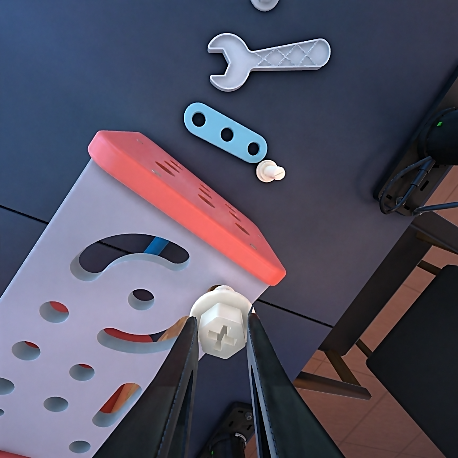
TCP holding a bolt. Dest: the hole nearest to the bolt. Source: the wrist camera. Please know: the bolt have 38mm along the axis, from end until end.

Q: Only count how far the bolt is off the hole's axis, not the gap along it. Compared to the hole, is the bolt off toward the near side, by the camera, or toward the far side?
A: Toward the near side, 3.6 mm.

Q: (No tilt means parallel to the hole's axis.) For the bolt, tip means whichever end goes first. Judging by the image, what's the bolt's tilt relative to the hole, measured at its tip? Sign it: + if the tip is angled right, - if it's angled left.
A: 6°

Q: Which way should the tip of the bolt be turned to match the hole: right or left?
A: Left

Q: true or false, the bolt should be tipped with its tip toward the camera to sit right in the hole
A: true

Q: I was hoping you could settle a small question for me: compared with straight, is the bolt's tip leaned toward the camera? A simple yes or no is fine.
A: No

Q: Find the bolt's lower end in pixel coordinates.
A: (223, 293)

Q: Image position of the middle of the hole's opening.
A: (218, 295)

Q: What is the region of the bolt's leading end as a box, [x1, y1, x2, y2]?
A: [213, 284, 233, 303]

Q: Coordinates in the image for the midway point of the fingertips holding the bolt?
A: (222, 323)

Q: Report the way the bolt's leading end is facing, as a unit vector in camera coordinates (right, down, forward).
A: [0.00, -0.21, 0.98]

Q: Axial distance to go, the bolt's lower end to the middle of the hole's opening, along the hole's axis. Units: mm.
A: 4.4 mm

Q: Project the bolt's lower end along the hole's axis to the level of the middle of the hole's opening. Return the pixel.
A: (222, 289)
